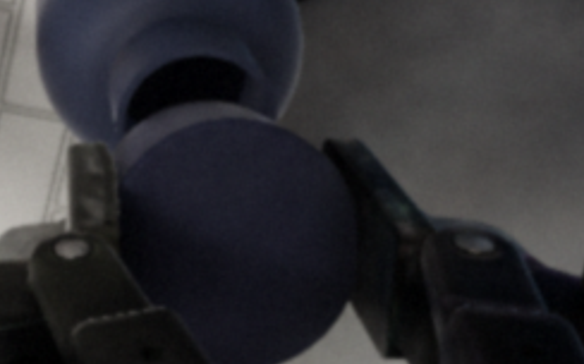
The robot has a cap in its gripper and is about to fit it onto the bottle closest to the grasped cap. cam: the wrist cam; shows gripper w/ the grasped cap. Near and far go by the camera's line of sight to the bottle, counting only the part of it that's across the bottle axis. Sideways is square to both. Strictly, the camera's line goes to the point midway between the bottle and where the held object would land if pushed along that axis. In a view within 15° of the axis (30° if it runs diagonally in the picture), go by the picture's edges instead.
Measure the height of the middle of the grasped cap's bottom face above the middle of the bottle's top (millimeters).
34.2

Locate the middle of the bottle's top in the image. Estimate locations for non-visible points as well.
(196, 122)

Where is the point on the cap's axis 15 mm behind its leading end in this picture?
(219, 229)

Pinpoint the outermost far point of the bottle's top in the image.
(219, 189)

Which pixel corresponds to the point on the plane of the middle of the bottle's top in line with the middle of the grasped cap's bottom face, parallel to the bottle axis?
(178, 130)

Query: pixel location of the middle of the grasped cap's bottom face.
(204, 210)

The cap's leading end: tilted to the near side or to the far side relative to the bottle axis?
far side

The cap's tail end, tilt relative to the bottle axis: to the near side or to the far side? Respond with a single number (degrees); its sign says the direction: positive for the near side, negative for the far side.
17

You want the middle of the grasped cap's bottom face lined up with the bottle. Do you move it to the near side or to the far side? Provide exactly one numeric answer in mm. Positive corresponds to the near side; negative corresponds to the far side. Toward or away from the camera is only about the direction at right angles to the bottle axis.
0.6

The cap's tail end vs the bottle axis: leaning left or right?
right

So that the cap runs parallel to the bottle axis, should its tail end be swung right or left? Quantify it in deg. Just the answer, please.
6° left

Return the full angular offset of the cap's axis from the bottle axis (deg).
18
